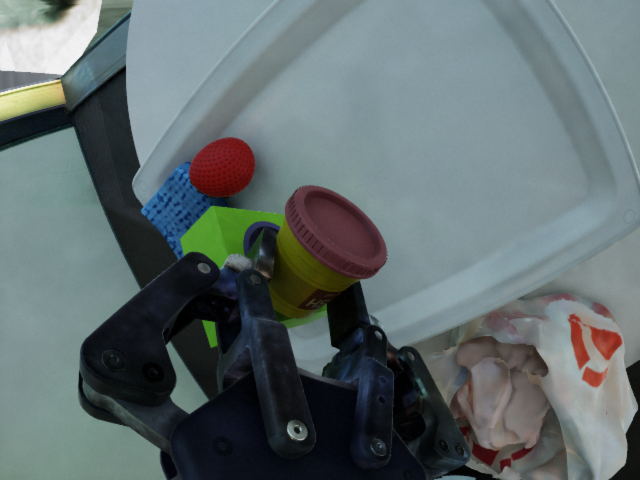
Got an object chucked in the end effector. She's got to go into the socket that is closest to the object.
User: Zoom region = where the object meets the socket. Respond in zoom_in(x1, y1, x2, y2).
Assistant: zoom_in(150, 150, 430, 430)
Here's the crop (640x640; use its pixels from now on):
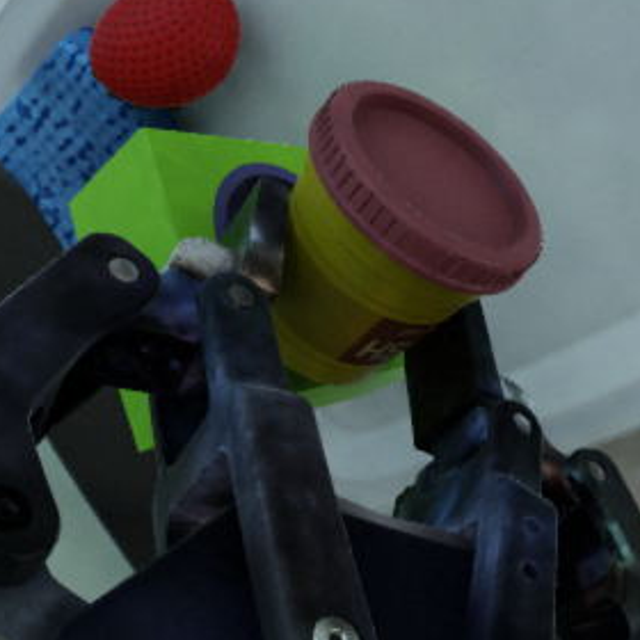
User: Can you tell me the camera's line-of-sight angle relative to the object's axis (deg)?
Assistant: 49
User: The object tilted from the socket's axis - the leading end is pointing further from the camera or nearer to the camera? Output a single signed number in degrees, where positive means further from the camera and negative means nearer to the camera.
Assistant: 1
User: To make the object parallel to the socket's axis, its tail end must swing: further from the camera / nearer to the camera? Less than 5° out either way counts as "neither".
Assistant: neither
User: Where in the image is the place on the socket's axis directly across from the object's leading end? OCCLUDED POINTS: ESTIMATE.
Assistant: (309, 237)
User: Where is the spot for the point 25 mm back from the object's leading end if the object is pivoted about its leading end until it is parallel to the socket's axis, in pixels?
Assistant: (393, 273)
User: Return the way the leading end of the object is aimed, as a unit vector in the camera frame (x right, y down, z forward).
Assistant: [-0.55, 0.67, 0.51]
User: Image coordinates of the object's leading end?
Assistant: (314, 319)
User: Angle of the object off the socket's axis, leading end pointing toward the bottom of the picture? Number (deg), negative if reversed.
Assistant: 15
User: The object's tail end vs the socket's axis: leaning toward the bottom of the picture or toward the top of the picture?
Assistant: up
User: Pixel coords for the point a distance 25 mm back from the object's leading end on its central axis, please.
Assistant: (372, 250)
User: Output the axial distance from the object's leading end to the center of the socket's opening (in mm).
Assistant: 6
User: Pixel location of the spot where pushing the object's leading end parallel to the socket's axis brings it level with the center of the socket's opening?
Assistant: (297, 329)
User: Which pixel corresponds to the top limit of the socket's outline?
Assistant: (249, 176)
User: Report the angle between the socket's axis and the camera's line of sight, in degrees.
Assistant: 52
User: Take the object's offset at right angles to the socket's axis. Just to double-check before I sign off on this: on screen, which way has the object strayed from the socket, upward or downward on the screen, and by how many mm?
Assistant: Downward, 17 mm
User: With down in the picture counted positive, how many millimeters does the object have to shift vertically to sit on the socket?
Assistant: -17 mm
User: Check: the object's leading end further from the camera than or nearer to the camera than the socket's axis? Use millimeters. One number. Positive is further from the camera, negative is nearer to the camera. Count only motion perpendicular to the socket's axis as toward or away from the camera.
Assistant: -15
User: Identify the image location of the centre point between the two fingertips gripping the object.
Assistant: (353, 255)
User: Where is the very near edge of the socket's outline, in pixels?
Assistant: (243, 275)
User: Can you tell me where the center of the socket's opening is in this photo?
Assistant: (293, 248)
